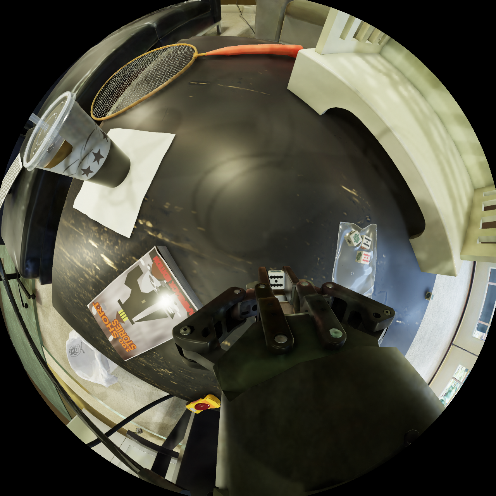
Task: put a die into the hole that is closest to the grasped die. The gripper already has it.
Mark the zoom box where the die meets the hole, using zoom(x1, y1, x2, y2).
zoom(240, 250, 340, 350)
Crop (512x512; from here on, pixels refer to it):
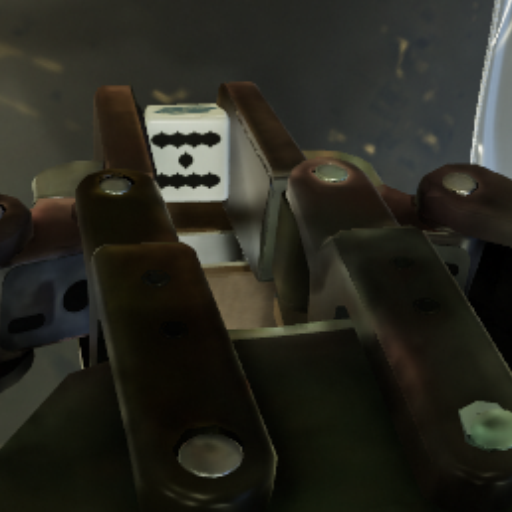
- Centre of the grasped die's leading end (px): (185, 192)
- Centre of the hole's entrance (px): (208, 248)
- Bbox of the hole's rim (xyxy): [155, 232, 266, 265]
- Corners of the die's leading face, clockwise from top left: (145, 183), (224, 182), (229, 202), (141, 203)
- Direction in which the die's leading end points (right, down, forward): [0.03, 1.00, 0.01]
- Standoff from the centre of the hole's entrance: 9.9 mm
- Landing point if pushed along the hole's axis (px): (184, 242)
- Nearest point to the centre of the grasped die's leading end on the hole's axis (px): (209, 197)
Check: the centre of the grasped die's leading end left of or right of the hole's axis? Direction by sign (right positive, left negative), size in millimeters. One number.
-4.5
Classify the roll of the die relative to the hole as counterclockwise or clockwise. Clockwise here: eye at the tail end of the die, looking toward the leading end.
Clockwise
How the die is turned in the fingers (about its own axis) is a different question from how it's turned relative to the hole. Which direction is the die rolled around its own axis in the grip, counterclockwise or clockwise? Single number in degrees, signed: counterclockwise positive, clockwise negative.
-10
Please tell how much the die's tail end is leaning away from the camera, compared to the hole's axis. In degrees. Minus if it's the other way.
0
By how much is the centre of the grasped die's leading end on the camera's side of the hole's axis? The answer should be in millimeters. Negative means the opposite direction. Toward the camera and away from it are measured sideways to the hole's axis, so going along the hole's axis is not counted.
-3.5
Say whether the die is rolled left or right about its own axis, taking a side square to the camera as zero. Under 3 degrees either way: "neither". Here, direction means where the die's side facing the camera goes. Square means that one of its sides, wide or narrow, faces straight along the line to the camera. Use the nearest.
neither
